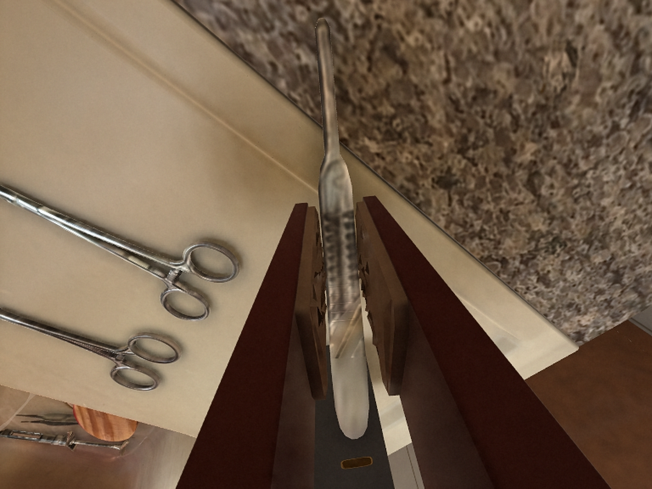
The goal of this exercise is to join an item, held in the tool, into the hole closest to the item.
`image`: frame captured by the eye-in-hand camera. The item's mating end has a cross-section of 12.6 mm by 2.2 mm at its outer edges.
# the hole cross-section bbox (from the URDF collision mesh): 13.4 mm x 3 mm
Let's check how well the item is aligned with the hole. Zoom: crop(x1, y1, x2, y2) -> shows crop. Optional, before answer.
crop(270, 309, 450, 489)
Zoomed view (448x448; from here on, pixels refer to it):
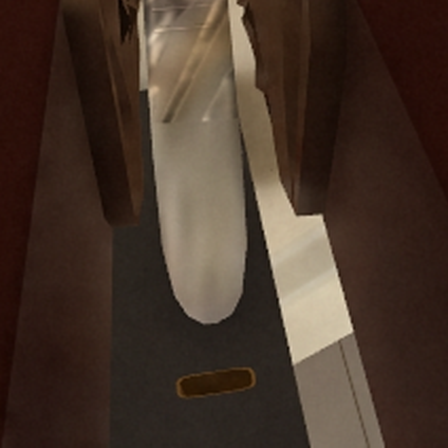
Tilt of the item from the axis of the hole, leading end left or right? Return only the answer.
Left
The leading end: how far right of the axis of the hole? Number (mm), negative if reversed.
+2.4
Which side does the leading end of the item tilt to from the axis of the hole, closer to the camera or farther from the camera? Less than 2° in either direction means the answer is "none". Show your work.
If it were straight, the item would be seen about 23° from end-on
It's seen about 33° from end-on
Its back end leans 33 - 23 = 10° farther from the camera, so its leading end points closer to the camera
So: Closer
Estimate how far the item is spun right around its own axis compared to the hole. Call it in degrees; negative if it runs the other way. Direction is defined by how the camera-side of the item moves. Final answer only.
-3
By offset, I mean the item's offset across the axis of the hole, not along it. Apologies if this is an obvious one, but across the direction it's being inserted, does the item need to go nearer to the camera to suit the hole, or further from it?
further
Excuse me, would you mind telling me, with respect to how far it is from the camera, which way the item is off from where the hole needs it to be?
Too near the camera
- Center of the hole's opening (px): (215, 382)
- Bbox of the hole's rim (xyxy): [179, 369, 252, 396]
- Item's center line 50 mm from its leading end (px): (190, 55)
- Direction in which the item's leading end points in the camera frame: [0.09, 0.95, 0.31]
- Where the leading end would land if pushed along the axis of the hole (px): (234, 395)
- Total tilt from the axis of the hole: 13°
